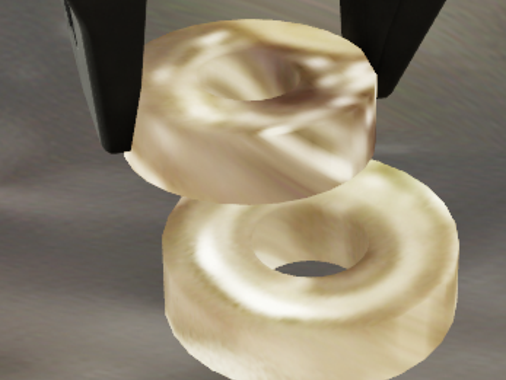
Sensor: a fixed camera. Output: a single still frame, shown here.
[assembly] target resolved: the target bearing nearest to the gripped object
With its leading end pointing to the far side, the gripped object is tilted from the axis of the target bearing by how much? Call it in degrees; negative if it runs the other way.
-7.9

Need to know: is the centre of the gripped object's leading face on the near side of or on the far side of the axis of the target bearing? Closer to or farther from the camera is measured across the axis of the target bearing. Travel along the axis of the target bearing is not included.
far side

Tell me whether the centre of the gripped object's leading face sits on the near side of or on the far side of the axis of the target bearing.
far side

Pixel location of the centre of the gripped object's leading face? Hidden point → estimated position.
(249, 142)

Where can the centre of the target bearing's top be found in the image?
(310, 239)

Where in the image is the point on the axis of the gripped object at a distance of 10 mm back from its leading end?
(248, 76)

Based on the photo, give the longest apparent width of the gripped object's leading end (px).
251 px

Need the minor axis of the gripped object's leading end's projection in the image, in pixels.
120 px

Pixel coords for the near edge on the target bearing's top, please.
(312, 336)

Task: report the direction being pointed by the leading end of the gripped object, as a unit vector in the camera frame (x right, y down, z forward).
[0.01, 0.87, 0.50]

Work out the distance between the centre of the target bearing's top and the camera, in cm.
40.8 cm

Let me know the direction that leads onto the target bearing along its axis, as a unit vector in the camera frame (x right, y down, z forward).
[0.01, 0.79, 0.61]

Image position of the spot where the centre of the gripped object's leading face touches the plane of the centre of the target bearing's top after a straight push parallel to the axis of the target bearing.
(250, 212)

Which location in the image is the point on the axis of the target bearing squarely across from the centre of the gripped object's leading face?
(310, 169)

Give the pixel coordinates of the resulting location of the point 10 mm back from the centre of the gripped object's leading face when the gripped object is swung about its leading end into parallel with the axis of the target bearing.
(248, 81)
